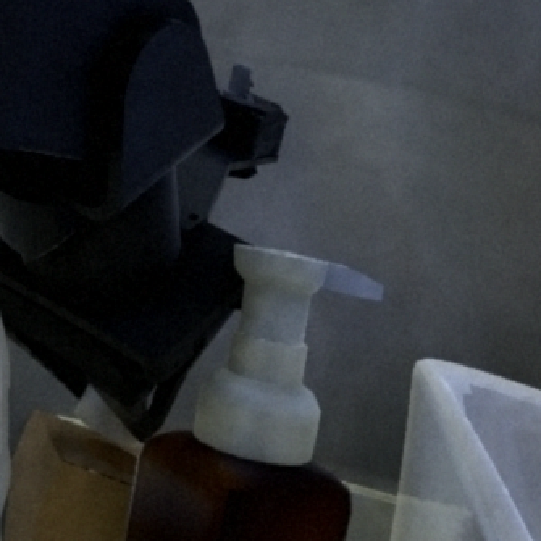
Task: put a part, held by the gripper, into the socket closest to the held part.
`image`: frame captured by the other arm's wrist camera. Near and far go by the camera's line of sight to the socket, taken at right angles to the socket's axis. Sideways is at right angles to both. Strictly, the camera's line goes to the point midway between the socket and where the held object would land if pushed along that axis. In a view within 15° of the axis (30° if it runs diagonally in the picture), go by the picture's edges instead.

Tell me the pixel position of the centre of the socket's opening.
[119, 458]
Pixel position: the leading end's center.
[104, 429]
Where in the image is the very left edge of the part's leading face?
[73, 412]
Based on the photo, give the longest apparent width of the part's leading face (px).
71 px
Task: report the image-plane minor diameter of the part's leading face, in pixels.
12 px
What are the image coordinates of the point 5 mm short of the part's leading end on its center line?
[110, 419]
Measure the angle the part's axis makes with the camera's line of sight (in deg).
80°
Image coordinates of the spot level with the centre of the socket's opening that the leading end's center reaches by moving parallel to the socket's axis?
[98, 442]
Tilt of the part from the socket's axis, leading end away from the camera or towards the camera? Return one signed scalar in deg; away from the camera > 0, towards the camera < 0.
-4
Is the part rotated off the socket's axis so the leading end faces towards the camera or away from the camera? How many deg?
towards, 4°
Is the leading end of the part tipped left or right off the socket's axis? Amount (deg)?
left, 3°
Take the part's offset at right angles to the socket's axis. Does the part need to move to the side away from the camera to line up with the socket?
No
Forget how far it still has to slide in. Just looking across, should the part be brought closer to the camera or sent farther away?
closer
